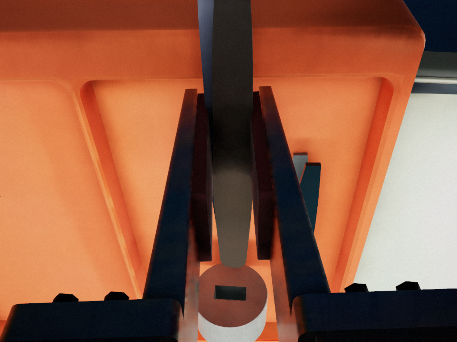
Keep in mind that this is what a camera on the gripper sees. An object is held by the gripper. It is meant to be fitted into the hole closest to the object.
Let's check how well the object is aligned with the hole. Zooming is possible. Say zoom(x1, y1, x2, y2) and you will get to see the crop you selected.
zoom(180, 210, 300, 330)
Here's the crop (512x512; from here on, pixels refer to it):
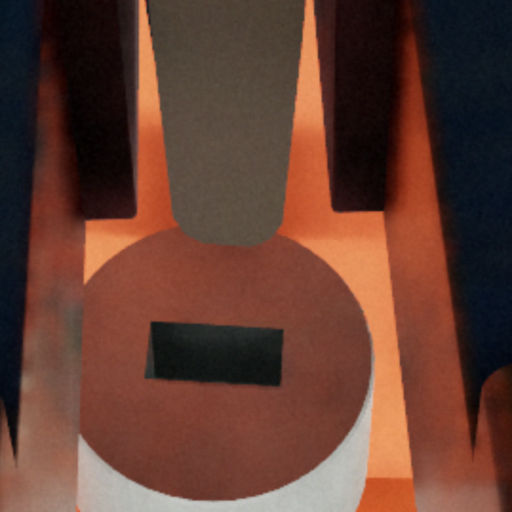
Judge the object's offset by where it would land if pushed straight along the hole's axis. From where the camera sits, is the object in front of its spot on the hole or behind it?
in front
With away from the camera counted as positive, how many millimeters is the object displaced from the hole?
-2 mm
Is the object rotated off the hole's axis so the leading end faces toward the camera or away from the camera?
away
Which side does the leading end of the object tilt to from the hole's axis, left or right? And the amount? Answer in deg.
0°
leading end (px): (229, 229)
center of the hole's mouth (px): (214, 353)
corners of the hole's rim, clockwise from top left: (150, 320), (283, 328), (280, 386), (144, 378)
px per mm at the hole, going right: 10.1
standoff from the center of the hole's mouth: 23 mm
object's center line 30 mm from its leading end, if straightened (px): (224, 8)
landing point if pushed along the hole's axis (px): (232, 366)
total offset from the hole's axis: 2 mm
